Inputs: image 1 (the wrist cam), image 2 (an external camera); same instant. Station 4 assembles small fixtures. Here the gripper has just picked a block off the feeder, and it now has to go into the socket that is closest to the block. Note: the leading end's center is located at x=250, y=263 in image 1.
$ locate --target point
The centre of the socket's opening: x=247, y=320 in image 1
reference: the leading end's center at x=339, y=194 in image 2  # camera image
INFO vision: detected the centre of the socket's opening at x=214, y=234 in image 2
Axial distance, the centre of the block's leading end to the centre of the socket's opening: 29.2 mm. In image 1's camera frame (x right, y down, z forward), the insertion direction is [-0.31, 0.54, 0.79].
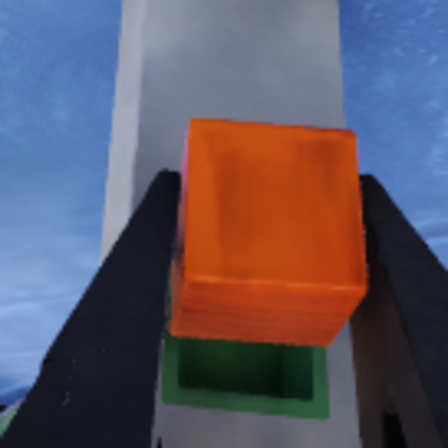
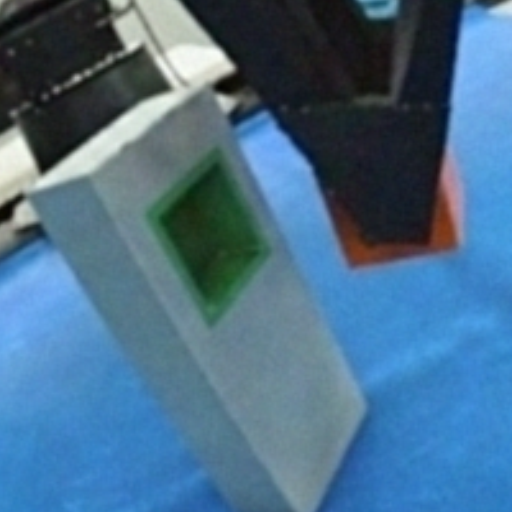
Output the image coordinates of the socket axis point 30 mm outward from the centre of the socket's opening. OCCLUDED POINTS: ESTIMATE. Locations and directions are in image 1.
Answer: x=311, y=274
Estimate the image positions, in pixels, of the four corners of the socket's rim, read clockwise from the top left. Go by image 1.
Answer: x=183, y=242, x=308, y=261, x=314, y=401, x=177, y=387
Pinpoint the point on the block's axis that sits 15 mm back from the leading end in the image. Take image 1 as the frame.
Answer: x=264, y=226
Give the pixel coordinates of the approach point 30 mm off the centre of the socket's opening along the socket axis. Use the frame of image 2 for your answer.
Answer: x=323, y=216
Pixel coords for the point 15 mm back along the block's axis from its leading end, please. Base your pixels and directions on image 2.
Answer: x=404, y=180
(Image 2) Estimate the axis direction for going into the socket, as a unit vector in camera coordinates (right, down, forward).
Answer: [-0.81, 0.10, 0.57]
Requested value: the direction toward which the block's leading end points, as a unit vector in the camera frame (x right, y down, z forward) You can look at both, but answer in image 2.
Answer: [-0.91, 0.18, 0.38]
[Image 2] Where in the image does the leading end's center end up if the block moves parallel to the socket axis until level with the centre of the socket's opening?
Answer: x=236, y=213
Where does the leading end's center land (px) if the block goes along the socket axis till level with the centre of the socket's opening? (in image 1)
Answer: x=194, y=310
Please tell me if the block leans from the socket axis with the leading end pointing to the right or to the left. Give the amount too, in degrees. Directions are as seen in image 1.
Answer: 13 degrees right
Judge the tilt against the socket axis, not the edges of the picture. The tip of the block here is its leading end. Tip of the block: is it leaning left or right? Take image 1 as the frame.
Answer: Right.
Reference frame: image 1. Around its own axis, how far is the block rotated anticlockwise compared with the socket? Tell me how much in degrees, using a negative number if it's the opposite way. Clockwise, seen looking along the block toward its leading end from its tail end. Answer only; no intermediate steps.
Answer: -1
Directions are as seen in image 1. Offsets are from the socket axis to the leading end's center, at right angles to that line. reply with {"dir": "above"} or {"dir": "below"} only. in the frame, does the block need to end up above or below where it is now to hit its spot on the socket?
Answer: {"dir": "below"}
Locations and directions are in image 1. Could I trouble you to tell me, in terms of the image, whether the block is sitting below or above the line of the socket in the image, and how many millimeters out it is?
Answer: Above, 1 mm
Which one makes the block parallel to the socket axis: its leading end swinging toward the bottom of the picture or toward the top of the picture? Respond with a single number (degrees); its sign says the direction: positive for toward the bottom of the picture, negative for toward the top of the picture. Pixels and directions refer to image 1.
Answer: -4
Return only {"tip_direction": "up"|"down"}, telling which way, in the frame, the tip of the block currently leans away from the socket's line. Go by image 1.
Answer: {"tip_direction": "down"}
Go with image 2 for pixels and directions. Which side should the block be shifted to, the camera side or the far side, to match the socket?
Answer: The camera side, 10 mm.
